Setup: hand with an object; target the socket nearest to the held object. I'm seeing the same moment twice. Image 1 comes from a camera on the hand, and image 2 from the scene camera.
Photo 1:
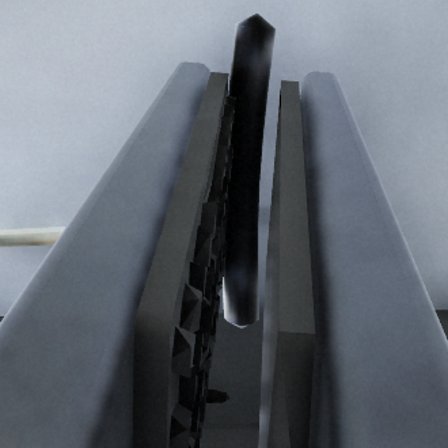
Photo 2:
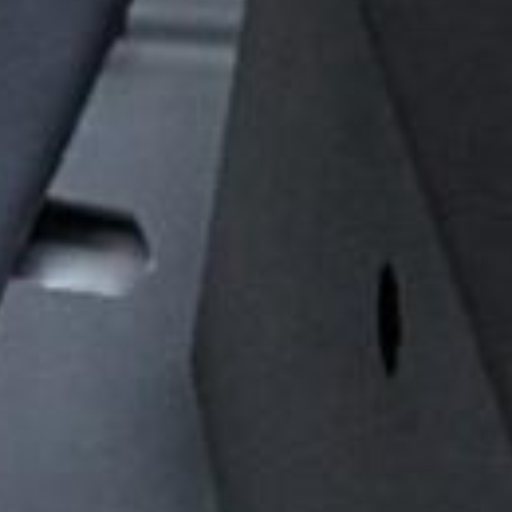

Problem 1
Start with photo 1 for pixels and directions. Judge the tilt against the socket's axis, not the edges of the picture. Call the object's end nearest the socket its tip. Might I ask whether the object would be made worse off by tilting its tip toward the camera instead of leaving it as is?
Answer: No

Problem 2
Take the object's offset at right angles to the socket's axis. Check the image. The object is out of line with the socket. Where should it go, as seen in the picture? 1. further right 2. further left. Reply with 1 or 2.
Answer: 2
